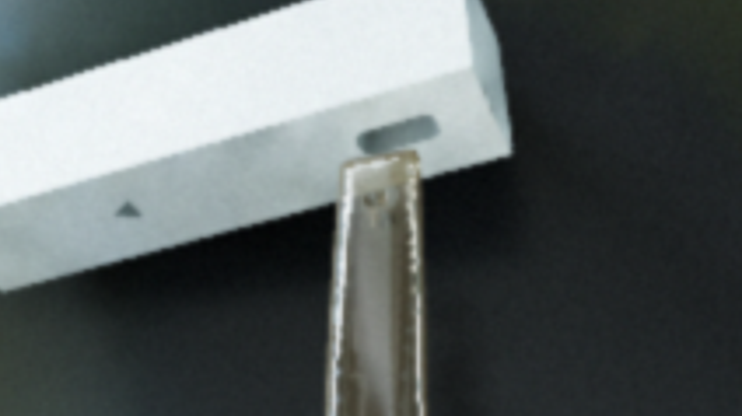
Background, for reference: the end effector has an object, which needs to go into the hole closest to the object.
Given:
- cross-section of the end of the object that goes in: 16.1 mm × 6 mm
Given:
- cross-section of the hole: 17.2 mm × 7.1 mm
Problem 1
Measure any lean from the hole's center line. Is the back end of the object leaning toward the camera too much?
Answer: Yes

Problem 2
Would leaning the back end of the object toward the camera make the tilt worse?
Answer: Yes

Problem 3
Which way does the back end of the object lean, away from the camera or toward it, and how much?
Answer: Toward the camera, 6 degrees.

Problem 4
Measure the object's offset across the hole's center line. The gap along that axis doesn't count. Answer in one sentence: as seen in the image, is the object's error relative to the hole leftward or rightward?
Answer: Its error is leftward.

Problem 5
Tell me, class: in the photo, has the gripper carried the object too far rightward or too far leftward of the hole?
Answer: It has carried it too far leftward.

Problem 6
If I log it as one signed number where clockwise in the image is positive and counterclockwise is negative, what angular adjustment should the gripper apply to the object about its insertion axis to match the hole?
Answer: -8°

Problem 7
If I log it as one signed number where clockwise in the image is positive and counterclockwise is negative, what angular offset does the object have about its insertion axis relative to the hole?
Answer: 8°

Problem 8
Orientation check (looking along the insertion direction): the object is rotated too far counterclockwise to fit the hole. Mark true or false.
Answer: False

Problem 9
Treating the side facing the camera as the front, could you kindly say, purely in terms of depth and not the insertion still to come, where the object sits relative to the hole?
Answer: Behind it

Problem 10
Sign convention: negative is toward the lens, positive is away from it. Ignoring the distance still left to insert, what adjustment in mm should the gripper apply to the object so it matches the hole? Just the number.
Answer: -2.2

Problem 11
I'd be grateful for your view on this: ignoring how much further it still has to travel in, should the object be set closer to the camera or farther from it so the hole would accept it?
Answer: closer
